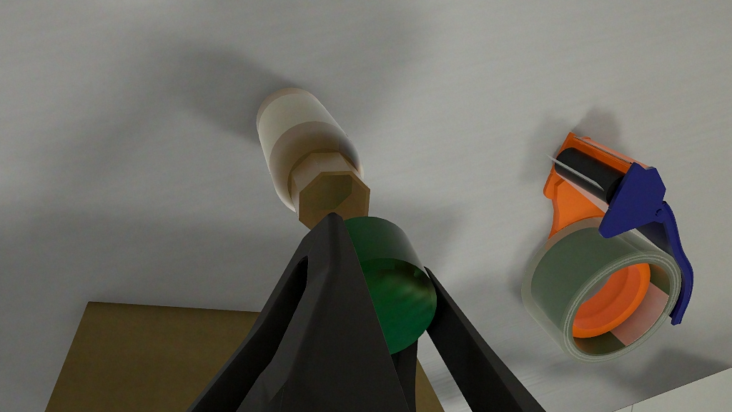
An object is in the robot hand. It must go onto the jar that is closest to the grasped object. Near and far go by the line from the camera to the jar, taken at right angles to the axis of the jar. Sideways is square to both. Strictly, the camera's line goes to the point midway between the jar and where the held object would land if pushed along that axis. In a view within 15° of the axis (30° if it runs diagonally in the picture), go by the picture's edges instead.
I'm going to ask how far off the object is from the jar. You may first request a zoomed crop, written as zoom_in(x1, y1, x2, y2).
zoom_in(260, 80, 490, 310)
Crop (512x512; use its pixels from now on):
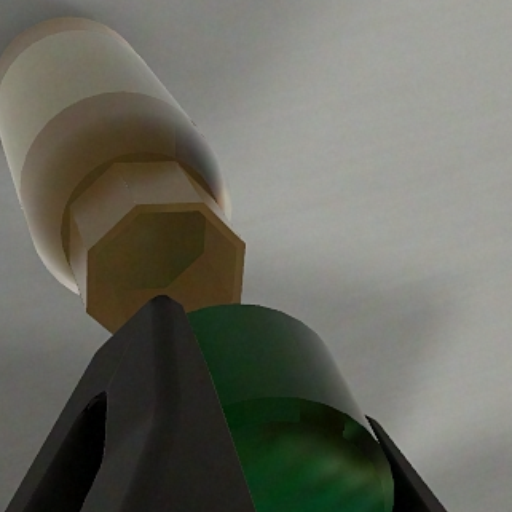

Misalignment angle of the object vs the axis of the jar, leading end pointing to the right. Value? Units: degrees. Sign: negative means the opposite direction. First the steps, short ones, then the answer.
Leading end at [228, 409]
20 mm back along its center line: [259, 506]
If it were straight, that would be at [274, 503]
The difference has a component of 14.2 px to the left
At about 8.71 px/mm, that's 14.2 / 8.71 = 1.6 mm
Its back end leans asin(1.6 / 20) = 5° that way, so its leading end points to the right
=> 5

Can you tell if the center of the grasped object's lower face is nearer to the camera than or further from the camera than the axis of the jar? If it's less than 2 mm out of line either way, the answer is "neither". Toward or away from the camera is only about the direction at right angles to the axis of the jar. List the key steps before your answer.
Leading end at [228, 409], jar at [166, 279]
Gap along the axis ≈ 31.2 mm
Pushed straight on, it lands at [176, 302]
Its miss has a component of 25.0 px further from the camera
Scale that way ≈ 5.55 px/mm
Offset = 25.0 / 5.55 = 4.5 mm
=> Further
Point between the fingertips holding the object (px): [242, 385]
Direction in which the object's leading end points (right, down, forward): [-0.19, -0.45, 0.87]
